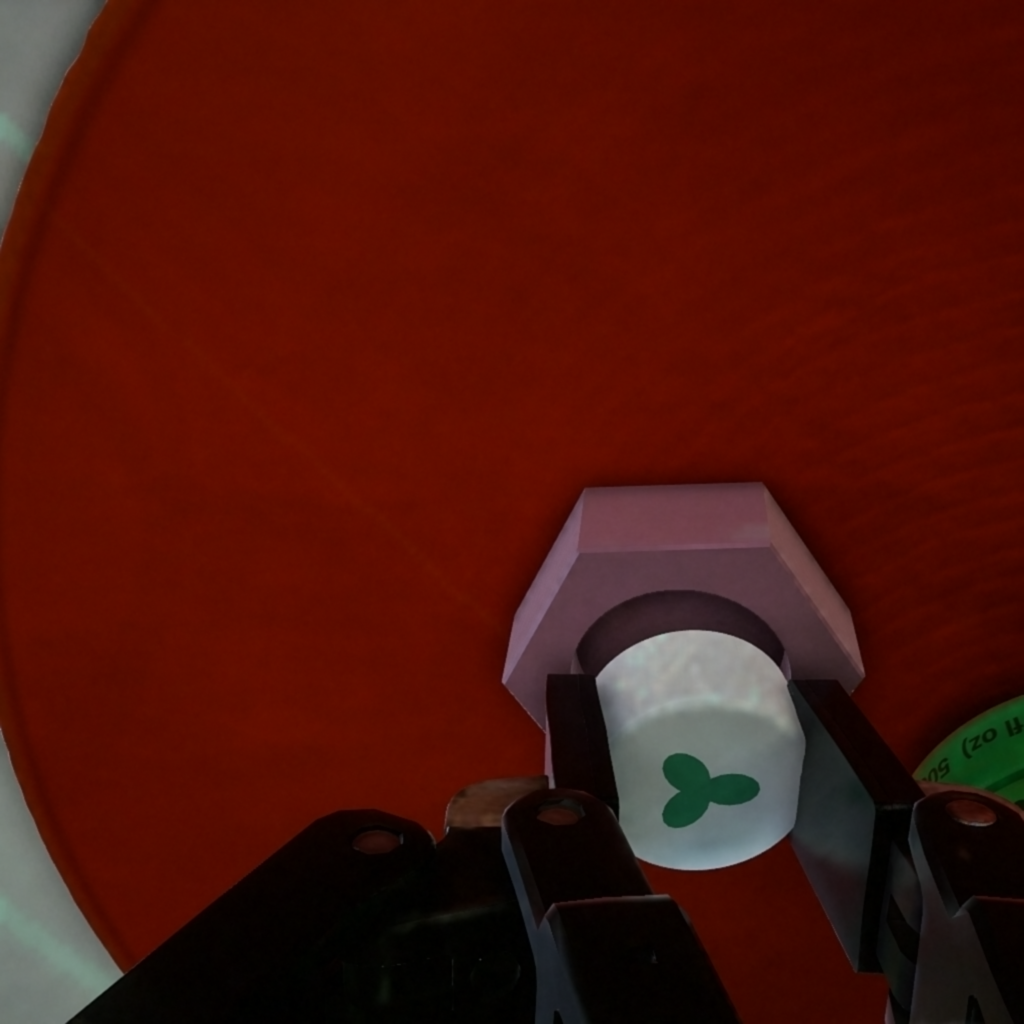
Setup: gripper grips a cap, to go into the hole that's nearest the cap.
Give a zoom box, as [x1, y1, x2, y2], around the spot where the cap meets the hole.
[540, 470, 940, 870]
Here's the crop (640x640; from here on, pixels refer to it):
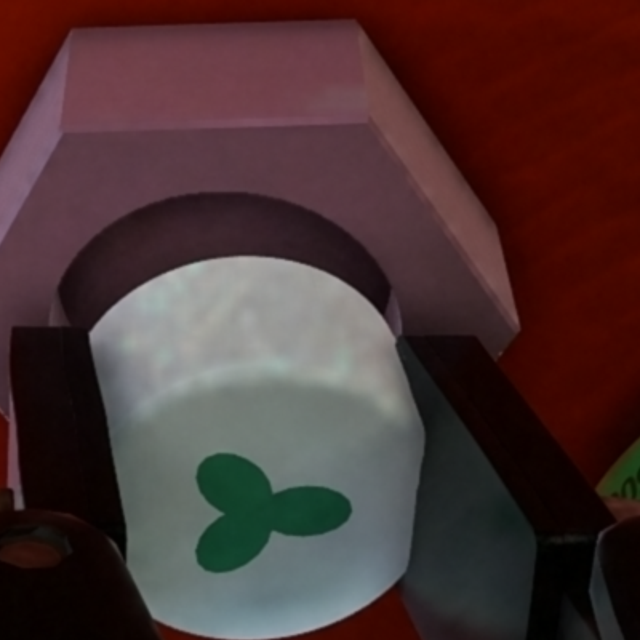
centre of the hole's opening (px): (223,338)
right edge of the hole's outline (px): (401,338)
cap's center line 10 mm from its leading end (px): (249,463)
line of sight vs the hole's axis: 37°
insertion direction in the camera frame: [0.11, -0.49, 0.87]
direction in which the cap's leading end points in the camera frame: [-0.01, -0.47, 0.88]
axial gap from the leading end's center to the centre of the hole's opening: 4 mm
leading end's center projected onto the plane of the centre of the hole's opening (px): (232,362)

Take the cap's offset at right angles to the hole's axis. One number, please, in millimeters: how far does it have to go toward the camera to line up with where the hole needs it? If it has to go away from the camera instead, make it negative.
+3 mm

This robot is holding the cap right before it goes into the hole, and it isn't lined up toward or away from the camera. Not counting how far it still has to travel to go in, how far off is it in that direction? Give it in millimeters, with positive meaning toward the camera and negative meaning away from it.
-3 mm

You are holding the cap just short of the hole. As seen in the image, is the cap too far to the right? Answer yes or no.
Yes

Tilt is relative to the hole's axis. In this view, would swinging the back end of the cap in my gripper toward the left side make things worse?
No

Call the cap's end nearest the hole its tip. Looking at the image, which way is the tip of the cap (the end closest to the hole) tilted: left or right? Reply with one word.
left
